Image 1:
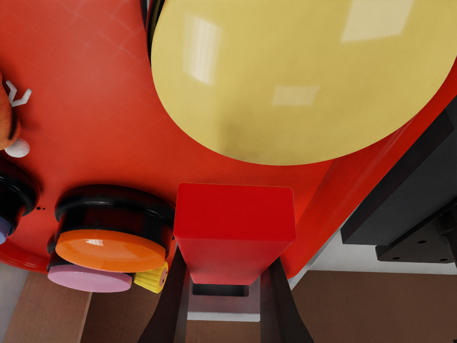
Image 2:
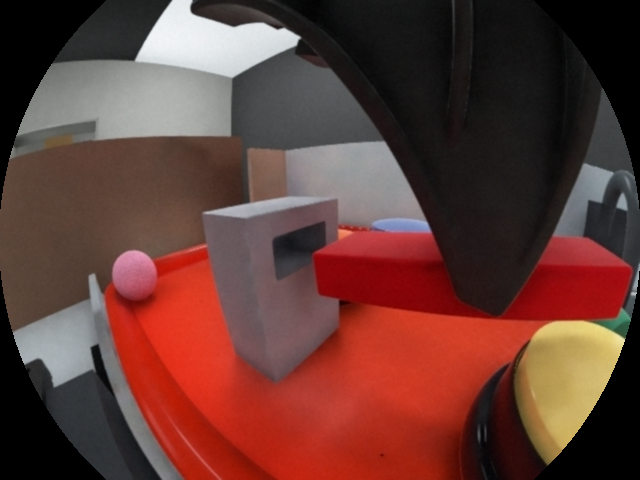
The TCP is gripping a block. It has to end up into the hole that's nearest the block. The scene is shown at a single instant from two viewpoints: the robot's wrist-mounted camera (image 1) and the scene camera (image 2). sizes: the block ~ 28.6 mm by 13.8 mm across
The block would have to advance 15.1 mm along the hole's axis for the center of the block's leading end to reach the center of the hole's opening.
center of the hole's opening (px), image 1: (220, 280)
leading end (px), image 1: (222, 270)
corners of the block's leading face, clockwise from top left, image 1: (194, 254), (251, 256), (251, 285), (192, 283)
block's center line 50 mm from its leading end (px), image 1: (227, 247)
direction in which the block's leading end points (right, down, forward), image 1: [-0.05, 0.44, 0.90]
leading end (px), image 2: (337, 259)
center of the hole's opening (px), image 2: (303, 248)
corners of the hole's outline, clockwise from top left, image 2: (271, 238), (325, 220), (326, 255), (276, 282)
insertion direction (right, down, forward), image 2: [-0.81, -0.14, 0.57]
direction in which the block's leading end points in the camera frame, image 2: [-0.82, -0.03, 0.57]
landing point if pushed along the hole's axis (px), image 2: (303, 252)
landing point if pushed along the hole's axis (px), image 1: (220, 277)
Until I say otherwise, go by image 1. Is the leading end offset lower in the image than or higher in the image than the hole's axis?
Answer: higher
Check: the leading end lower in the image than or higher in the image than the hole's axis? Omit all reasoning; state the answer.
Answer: higher
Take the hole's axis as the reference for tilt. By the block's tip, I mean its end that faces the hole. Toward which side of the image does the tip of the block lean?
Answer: Right
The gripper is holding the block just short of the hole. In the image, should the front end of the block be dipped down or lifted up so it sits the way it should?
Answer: down
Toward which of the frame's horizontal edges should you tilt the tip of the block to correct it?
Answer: Toward the bottom edge
